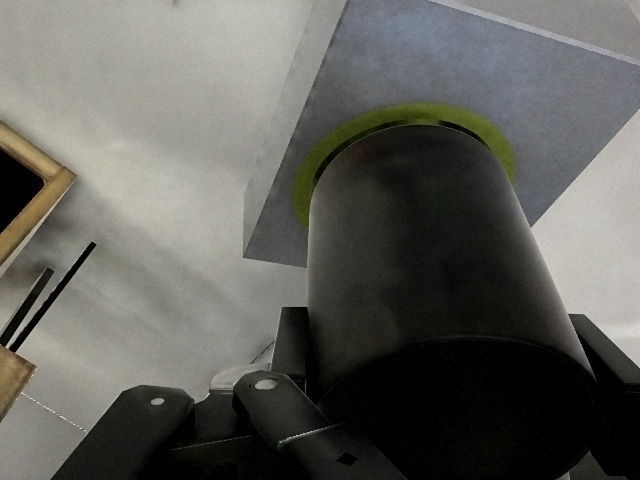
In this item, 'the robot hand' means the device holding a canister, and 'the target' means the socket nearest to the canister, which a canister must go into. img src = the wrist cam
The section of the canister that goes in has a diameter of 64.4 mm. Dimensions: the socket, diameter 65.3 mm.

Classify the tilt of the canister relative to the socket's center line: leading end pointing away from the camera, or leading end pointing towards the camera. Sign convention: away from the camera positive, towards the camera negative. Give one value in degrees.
12
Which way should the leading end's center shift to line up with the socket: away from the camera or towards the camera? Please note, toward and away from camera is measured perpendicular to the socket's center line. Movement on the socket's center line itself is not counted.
Away
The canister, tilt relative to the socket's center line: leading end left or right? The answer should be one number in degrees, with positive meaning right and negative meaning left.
1
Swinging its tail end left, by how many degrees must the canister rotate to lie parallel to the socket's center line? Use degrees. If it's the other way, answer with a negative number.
-1
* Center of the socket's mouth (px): [403, 192]
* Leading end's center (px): [408, 210]
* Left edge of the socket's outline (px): [311, 212]
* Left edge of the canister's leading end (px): [313, 229]
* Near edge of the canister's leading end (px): [391, 124]
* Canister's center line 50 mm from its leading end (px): [429, 324]
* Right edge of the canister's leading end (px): [509, 190]
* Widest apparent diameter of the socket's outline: 190 px
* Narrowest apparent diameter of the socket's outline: 129 px
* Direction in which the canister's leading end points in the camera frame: [0.00, -0.63, 0.78]
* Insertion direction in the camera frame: [-0.06, -0.77, 0.63]
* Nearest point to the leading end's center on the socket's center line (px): [410, 226]
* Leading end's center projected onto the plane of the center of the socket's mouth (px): [401, 176]
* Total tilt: 12°
